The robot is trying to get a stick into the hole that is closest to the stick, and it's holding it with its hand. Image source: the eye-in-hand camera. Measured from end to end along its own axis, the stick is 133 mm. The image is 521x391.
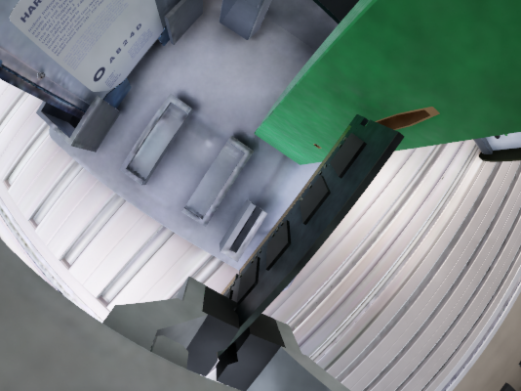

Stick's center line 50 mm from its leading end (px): (256,276)
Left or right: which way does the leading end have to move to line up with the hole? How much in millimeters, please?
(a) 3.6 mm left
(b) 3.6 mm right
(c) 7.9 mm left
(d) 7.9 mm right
b
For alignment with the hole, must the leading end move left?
No
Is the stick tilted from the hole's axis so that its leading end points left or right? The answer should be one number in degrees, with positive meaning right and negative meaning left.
8
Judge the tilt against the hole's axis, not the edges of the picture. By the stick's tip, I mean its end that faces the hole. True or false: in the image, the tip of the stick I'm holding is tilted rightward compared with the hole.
True
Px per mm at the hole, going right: 3.5
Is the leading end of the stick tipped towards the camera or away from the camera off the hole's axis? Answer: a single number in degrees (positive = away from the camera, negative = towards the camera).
-20
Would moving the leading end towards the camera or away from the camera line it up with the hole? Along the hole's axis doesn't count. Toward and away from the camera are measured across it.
Away
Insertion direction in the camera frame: [0.52, -0.83, 0.21]
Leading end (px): (375,122)
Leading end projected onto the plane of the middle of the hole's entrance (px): (390,96)
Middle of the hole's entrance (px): (391,123)
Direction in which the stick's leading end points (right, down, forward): [0.58, -0.80, -0.15]
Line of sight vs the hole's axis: 64°
